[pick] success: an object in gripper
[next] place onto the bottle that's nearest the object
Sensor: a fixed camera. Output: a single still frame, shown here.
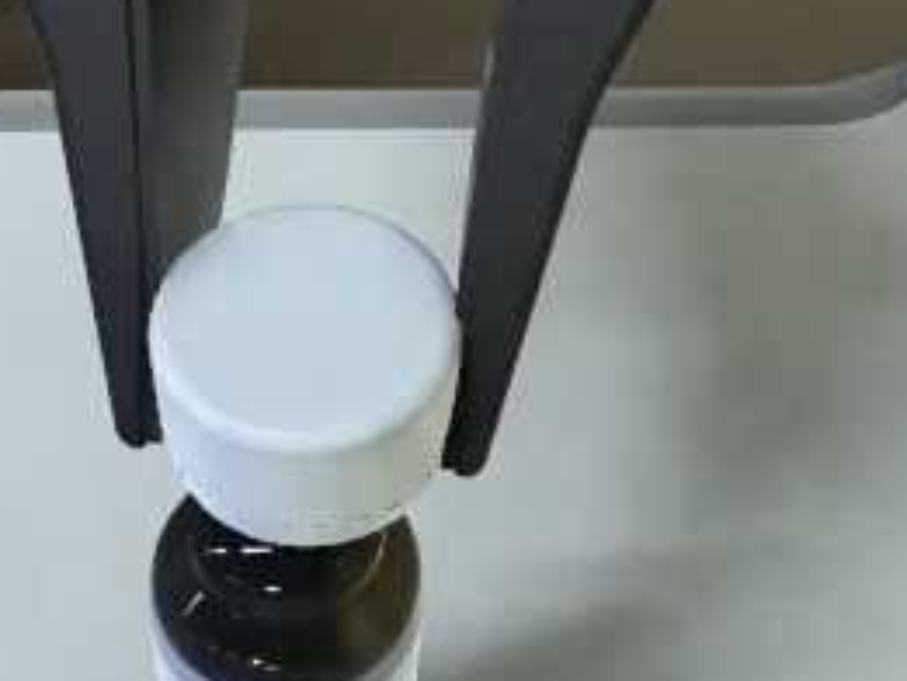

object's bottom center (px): [311, 422]
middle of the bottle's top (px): [286, 501]
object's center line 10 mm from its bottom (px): [307, 344]
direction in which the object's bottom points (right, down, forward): [-0.05, 0.64, 0.77]
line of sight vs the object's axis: 32.8 degrees
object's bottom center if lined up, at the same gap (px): [285, 417]
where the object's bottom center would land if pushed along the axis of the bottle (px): [311, 505]

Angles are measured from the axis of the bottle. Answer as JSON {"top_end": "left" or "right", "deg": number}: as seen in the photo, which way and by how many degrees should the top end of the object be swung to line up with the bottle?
{"top_end": "right", "deg": 2.1}

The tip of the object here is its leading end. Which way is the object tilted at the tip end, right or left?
Right

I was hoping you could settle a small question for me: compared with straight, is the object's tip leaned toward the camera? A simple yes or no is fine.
No

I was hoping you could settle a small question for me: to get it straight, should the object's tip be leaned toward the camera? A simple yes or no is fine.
Yes
